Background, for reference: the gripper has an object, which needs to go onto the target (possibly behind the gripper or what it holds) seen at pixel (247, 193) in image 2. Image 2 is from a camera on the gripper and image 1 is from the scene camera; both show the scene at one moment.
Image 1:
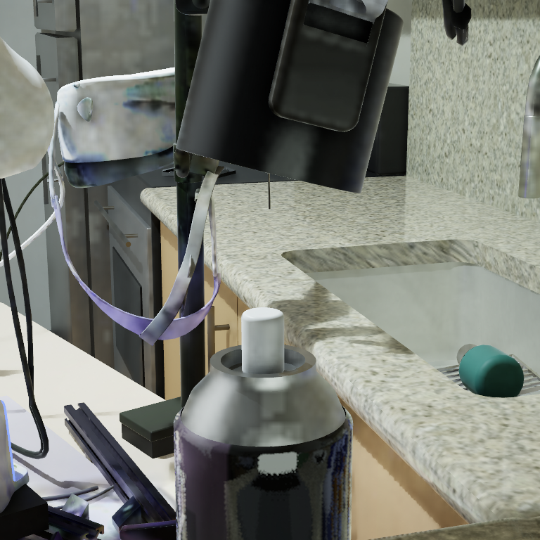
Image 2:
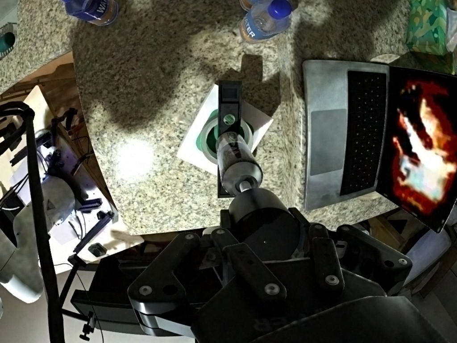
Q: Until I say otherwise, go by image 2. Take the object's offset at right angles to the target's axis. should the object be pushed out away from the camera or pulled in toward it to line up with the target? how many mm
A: pushed out away from the camera, 2 mm

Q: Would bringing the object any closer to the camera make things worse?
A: Yes

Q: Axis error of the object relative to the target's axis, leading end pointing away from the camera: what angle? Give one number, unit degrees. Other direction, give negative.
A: 16

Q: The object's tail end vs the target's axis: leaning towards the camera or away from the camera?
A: Towards

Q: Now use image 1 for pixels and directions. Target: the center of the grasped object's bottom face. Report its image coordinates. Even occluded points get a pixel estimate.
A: (268, 171)

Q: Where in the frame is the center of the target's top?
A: (263, 312)

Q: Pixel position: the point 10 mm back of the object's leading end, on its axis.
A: (277, 134)

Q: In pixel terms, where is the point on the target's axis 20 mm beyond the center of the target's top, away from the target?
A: (263, 242)

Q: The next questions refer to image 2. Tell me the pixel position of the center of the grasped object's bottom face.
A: (255, 214)

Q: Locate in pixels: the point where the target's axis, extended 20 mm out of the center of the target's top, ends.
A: (251, 204)

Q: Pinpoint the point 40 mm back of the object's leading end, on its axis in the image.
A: (264, 236)

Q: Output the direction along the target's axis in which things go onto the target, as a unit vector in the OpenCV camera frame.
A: [-0.11, -0.44, 0.89]

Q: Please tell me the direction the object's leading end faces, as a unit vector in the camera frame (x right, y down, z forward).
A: [-0.04, -0.20, 0.98]

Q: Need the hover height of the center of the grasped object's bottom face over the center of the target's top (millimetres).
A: 39 mm

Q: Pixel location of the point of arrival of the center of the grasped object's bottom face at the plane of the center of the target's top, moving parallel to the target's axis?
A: (247, 192)

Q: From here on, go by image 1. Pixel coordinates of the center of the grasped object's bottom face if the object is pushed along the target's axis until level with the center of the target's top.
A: (268, 311)

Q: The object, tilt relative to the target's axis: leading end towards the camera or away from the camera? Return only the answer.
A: Towards

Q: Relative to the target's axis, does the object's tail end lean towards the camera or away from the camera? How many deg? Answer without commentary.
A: Away, 7 deg

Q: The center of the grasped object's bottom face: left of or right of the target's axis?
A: Right
